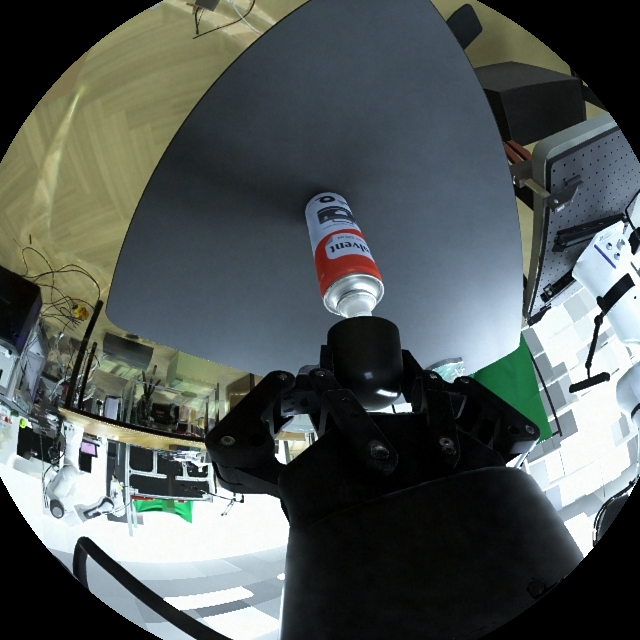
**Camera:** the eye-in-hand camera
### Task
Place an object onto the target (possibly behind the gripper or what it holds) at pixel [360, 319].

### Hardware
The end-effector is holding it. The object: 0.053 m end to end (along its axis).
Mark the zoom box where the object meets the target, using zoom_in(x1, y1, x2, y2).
zoom_in(320, 300, 450, 430)
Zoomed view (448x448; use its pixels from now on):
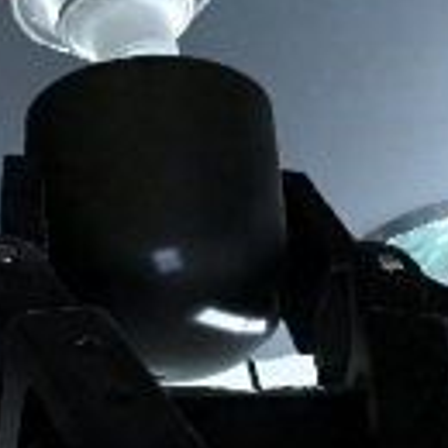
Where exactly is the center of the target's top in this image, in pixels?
(141, 68)
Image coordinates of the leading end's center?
(149, 125)
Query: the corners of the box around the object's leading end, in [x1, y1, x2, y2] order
[25, 53, 272, 181]
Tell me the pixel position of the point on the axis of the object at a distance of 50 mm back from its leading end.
(156, 360)
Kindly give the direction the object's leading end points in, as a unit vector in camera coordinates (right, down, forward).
[0.05, -0.83, 0.56]
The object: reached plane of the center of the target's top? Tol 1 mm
No
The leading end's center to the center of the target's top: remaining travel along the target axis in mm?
14.6 mm
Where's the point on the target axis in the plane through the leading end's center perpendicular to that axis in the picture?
(156, 124)
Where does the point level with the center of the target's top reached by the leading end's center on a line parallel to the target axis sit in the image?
(133, 69)
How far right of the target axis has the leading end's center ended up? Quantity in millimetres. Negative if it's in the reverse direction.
-1.6
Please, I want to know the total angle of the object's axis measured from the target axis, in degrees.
11°
